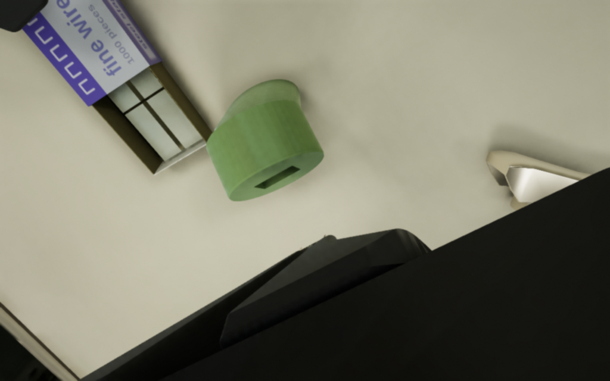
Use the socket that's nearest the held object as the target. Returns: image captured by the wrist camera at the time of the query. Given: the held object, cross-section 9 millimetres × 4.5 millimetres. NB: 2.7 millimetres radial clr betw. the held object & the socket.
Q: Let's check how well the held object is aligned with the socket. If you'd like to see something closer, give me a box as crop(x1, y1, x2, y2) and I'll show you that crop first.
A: crop(200, 140, 340, 280)
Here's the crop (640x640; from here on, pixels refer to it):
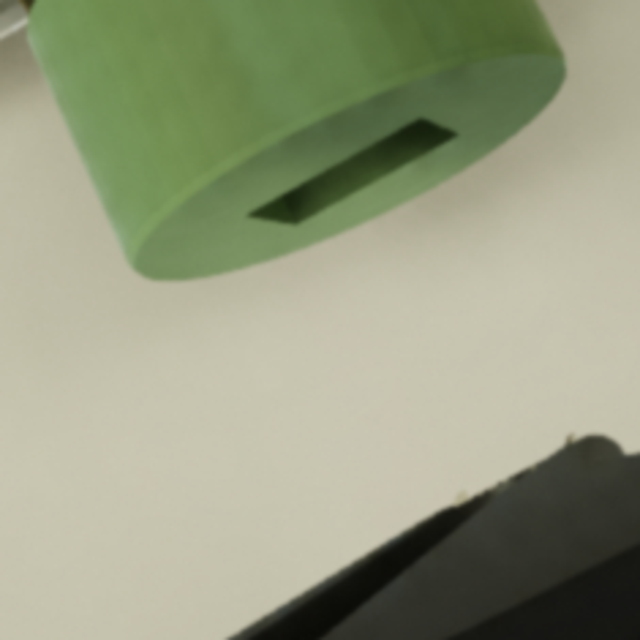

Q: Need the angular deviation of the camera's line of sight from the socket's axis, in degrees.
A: 76°

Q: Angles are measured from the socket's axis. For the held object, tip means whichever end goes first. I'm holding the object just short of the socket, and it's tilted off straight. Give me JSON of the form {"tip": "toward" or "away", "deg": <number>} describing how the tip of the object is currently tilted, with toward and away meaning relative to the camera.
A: {"tip": "toward", "deg": 11}

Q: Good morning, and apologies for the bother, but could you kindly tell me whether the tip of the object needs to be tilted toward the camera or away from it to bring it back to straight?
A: Away

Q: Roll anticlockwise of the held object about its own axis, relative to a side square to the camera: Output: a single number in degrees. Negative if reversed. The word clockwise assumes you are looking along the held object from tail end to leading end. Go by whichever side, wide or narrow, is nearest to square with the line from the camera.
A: 13

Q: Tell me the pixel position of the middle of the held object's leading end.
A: (512, 471)

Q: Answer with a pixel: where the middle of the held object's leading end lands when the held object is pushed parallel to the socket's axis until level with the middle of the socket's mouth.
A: (360, 155)

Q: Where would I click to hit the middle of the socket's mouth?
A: (355, 174)

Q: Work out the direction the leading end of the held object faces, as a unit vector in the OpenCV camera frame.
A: [-0.48, -0.87, -0.02]

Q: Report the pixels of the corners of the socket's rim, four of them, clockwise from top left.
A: (244, 215), (421, 117), (460, 134), (295, 225)

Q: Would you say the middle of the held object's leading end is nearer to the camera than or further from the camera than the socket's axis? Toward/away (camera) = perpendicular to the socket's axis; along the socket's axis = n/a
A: nearer

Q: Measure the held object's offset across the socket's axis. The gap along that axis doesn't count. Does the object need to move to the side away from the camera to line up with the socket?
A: Yes

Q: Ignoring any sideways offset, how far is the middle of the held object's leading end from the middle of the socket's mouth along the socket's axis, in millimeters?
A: 23.8 mm
